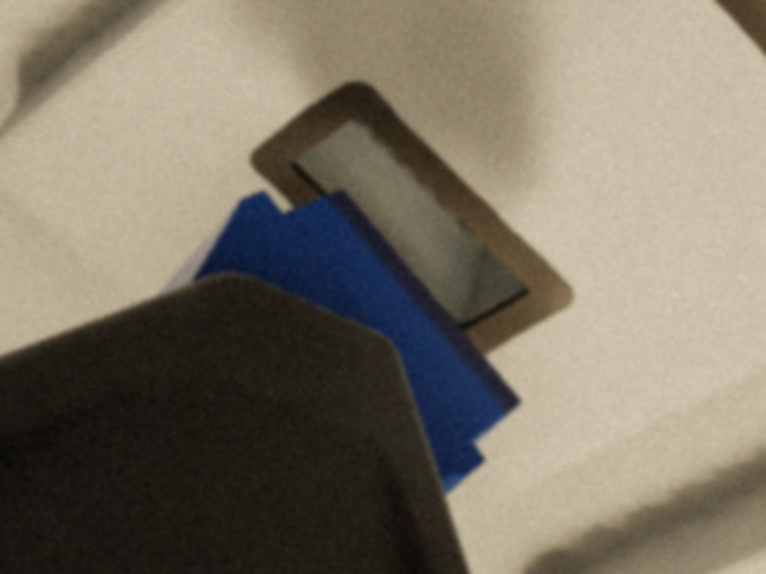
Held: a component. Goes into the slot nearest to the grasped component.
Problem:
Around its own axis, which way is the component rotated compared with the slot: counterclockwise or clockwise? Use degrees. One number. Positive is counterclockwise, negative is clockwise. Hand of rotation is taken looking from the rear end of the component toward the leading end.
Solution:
11.3
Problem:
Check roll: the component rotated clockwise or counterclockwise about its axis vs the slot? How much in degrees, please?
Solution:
counterclockwise, 11.3°
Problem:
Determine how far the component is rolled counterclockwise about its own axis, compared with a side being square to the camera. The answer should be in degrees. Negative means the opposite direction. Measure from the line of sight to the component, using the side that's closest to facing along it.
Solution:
11.3
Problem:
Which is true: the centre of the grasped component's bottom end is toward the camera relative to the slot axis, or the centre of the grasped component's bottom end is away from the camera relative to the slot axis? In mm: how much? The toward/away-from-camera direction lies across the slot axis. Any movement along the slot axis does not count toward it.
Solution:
toward, 2 mm
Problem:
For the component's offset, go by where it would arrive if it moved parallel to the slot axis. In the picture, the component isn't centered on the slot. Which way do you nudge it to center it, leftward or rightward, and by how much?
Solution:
Leftward, 1 mm
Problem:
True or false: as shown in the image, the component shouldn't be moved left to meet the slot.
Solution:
False
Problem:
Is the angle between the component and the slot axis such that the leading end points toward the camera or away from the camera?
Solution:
away
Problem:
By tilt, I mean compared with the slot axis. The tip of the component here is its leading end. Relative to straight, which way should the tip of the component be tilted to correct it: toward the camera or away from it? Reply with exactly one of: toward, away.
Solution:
toward
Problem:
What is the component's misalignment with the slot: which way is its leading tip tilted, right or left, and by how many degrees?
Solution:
Right, 22.4 degrees
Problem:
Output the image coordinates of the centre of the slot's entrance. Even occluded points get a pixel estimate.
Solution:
[410, 228]
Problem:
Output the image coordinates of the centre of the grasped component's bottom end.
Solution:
[401, 321]
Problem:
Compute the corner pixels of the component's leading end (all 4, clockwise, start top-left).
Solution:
[343, 187], [523, 402], [460, 458], [288, 246]
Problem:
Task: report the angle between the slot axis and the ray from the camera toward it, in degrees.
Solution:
38.6°
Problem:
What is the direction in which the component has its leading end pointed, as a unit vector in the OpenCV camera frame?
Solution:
[0.51, -0.13, 0.85]
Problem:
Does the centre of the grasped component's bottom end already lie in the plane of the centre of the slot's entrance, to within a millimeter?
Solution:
no
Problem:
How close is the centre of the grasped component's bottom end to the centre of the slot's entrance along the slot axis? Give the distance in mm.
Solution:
13 mm
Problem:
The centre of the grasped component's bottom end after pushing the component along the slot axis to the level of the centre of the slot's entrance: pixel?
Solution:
[433, 209]
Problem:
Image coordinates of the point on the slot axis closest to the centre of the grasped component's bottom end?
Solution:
[376, 341]
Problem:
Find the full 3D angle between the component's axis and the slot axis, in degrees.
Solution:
27.0°
